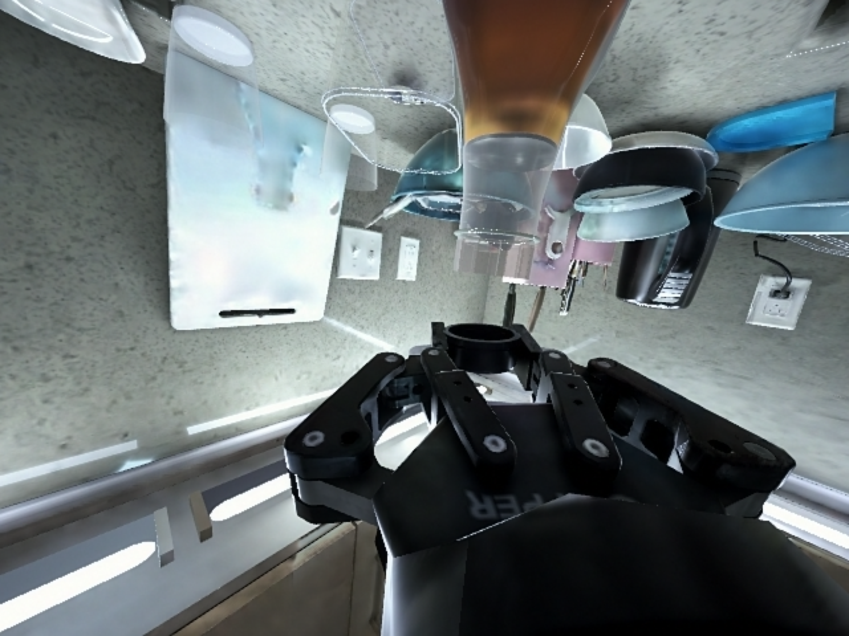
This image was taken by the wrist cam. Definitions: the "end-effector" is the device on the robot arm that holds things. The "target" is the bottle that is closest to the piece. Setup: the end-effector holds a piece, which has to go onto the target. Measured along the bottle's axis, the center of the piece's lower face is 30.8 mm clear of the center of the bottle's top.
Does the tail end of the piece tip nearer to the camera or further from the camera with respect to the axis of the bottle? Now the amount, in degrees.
2.4° further
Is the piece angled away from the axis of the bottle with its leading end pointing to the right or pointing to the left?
left
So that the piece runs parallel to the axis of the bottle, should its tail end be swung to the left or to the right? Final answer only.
left
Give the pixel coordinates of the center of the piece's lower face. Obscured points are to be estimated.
x=480, y=331
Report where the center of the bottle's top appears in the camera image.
x=490, y=274
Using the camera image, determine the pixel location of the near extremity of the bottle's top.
x=490, y=275
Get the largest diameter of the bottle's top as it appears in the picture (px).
76
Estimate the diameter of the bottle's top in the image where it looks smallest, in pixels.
1
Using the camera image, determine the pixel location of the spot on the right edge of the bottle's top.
x=529, y=279
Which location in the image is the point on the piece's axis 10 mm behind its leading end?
x=479, y=348
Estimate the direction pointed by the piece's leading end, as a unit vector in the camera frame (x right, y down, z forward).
[0.02, -0.98, -0.21]
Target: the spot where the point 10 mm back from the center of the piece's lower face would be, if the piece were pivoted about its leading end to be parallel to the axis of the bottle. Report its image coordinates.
x=478, y=348
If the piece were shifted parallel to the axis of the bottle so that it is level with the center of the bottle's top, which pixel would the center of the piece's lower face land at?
x=489, y=274
